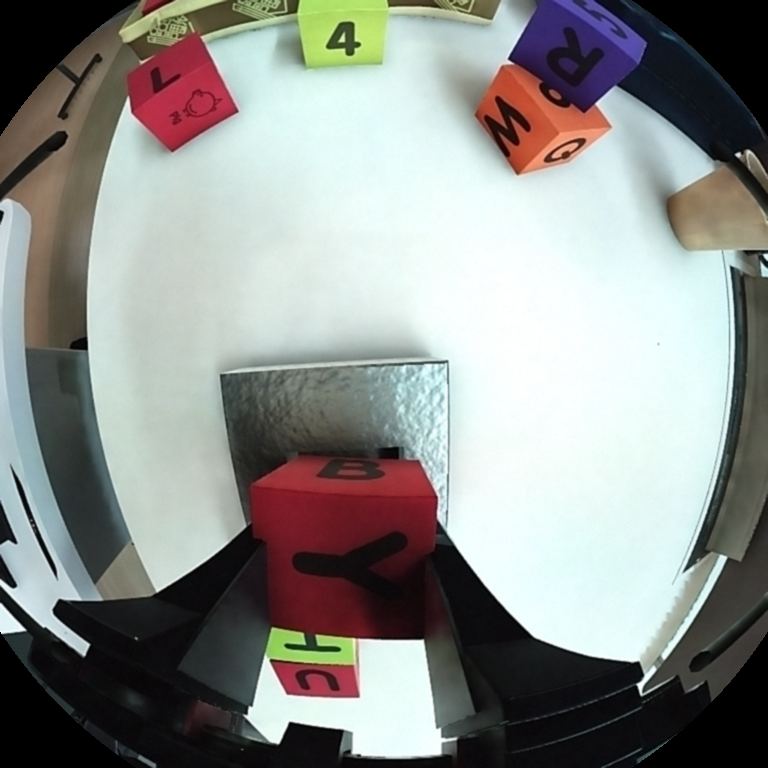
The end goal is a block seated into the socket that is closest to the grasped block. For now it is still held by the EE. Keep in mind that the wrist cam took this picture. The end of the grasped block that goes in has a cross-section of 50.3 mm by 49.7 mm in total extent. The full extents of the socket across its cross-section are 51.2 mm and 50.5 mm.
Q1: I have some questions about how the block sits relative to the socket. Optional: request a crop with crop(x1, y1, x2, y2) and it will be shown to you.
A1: crop(200, 380, 490, 670)
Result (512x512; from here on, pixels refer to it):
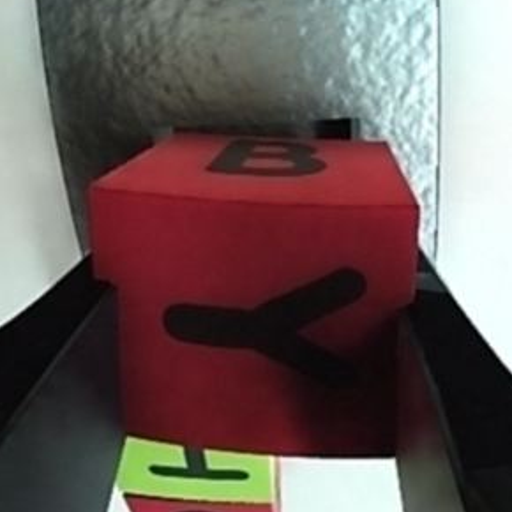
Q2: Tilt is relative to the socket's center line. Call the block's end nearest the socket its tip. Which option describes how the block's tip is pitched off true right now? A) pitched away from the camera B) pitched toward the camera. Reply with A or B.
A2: A
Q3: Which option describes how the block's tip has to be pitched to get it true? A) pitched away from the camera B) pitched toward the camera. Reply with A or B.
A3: B
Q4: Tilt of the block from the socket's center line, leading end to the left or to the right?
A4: right
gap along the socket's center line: 9.5 mm
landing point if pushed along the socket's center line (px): (278, 218)
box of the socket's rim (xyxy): [151, 117, 364, 294]
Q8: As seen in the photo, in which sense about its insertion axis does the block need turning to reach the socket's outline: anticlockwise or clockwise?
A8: anticlockwise
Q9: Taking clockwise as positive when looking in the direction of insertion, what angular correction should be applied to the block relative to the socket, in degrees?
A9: -4.6°
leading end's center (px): (278, 236)
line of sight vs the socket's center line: 29.2°
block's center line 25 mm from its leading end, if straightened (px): (278, 298)
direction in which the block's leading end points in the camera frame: [0.01, 0.05, 1.00]
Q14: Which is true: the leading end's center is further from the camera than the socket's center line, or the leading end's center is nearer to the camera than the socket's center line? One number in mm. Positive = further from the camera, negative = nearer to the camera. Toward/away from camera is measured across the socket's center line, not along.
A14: 0.6
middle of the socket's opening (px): (263, 215)
